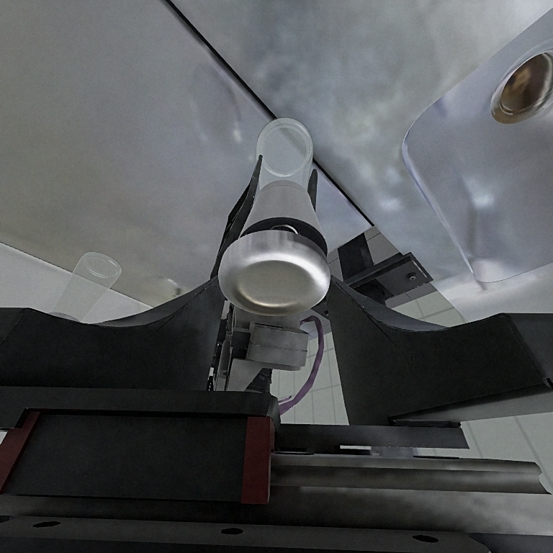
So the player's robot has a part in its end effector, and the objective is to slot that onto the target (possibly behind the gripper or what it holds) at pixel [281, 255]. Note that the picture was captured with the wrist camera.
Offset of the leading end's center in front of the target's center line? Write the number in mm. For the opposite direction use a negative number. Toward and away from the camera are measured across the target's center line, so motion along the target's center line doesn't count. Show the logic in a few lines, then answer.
Leading end at x=274, y=272, target at x=281, y=255
Gap along the axis ≈ 20.1 mm
Pushed straight on, it lands at x=275, y=249
Its miss has a component of 5.1 px toward the viewer
Scale that way ≈ 1.08 px/mm
Offset = 5.1 / 1.08 = 4.7 mm
Final answer: +4.7
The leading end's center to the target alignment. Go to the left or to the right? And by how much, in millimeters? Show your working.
Leading end at x=274, y=272, target at x=281, y=255
Gap along the axis ≈ 20.1 mm
Pushed straight on, it lands at x=275, y=249
Its miss has a component of 6.2 px to the left
Scale that way ≈ 1.49 px/mm
Offset = 6.2 / 1.49 = 4.2 mm
Final answer: right, 4.2 mm
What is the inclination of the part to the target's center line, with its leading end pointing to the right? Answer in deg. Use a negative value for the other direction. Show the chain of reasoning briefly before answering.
Leading end at x=274, y=272
10 mm back along its center line: x=274, y=285
If it were straight, that would be at x=273, y=285
The difference has a component of 0.3 px to the right
At about 1.72 px/mm, that's 0.3 / 1.72 = 0.2 mm
Its tail end leans asin(0.2 / 10) = 1° that way, so its leading end points to the left
Final answer: -1
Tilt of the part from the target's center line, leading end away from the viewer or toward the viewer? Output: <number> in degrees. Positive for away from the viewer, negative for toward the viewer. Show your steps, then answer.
Leading end at x=274, y=272
10 mm back along its center line: x=274, y=285
If it were straight, that would be at x=273, y=285
The difference has a component of 0.0 px toward the viewer
At about 1.07 px/mm, that's 0.0 / 1.07 = 0.0 mm
Its tail end leans asin(0.0 / 10) = 0° that way
Final answer: 0
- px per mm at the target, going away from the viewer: 1.1
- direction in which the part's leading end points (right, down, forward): [0.02, -0.76, 0.65]
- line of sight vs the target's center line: 44°
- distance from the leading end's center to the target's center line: 6.3 mm
